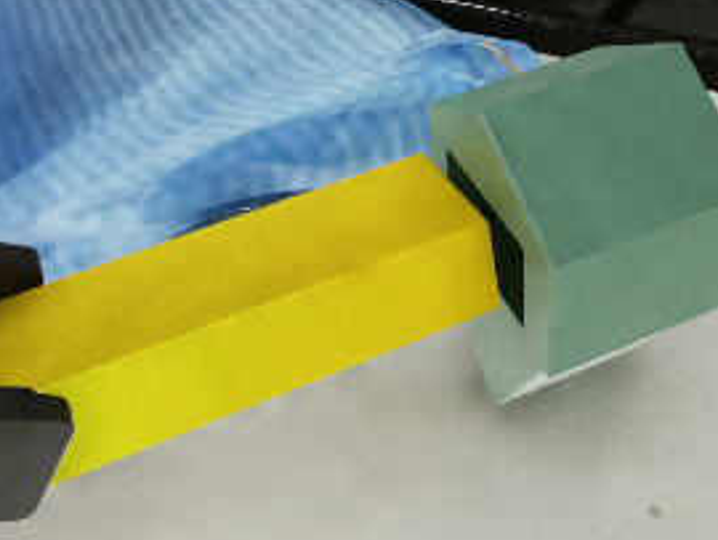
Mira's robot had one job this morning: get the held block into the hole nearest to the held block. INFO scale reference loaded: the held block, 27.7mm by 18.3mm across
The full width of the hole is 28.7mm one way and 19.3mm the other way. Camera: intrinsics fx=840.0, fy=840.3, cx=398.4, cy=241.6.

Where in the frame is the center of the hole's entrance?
[484, 235]
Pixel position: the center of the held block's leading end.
[461, 226]
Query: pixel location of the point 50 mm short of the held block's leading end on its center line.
[184, 329]
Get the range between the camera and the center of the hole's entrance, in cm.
14.5 cm
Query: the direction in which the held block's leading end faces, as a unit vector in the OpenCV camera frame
[0.92, -0.34, 0.20]
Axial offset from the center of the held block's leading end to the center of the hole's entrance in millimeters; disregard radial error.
2.3 mm
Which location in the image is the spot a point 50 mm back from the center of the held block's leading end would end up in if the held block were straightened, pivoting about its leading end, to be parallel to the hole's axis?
[184, 327]
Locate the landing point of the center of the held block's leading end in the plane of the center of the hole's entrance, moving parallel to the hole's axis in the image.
[473, 221]
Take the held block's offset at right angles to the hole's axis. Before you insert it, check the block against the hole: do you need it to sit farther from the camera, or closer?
Closer
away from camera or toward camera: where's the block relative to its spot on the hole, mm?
away from camera, 3.2 mm
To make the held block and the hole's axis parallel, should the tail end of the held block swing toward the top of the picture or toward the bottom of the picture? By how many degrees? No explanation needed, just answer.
0°
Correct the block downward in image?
Yes
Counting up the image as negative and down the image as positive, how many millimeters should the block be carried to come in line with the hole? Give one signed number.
+2.9 mm
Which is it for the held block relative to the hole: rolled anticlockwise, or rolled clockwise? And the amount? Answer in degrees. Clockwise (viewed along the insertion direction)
Anticlockwise, 11°
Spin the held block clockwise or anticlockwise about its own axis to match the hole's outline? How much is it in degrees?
Clockwise, 11°
